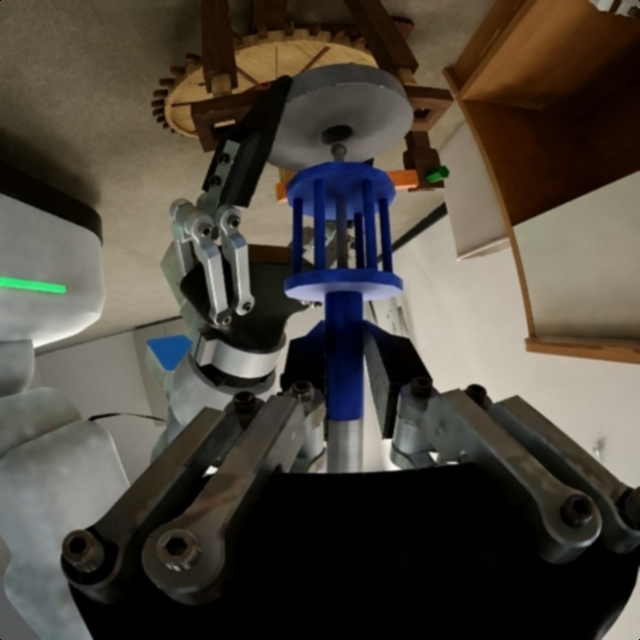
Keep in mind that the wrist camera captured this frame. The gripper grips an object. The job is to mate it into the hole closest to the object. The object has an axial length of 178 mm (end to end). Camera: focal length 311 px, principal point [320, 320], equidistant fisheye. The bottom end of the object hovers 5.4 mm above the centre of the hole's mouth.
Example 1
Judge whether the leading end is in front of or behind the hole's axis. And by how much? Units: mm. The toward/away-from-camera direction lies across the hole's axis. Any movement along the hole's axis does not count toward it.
0 mm

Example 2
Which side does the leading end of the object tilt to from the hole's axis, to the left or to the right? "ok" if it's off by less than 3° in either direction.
right

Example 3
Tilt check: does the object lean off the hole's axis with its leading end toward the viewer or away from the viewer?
away
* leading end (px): [338, 144]
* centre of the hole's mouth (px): [337, 135]
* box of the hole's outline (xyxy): [320, 125, 354, 144]
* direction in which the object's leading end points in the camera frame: [-0.01, -1.00, 0.08]
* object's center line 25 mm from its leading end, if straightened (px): [350, 187]
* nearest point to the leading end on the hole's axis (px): [339, 143]
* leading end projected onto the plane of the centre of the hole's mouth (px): [336, 135]
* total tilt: 12.6°
